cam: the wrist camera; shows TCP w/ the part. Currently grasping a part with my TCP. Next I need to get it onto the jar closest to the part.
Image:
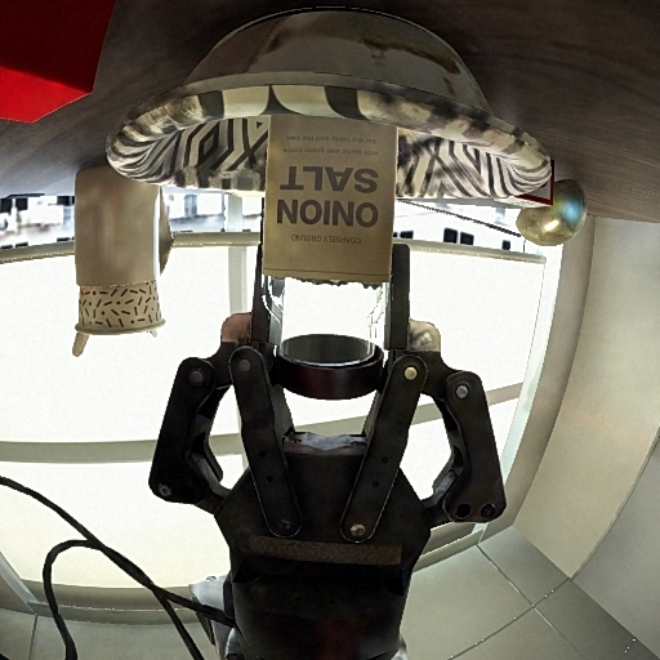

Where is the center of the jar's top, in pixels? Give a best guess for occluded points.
(324, 347)
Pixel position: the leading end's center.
(330, 348)
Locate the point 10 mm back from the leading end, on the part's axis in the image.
(328, 371)
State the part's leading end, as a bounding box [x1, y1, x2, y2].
[275, 333, 384, 369]
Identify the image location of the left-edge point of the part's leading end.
(276, 346)
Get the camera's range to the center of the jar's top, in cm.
13.3 cm
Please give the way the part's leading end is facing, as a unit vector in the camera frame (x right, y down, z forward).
[0.05, -0.96, -0.27]
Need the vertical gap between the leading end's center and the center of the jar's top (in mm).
2 mm
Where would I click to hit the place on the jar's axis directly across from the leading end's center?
(324, 353)
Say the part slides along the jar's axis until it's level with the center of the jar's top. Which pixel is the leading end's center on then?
(330, 343)
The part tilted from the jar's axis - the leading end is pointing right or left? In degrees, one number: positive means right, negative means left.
0
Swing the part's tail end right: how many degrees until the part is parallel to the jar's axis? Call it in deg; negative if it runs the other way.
0
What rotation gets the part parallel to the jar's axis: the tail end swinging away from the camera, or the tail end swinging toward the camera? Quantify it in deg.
0°
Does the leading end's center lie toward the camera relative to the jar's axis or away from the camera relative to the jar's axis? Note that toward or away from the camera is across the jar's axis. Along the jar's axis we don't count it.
Away
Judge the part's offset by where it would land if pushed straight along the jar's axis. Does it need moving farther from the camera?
No.
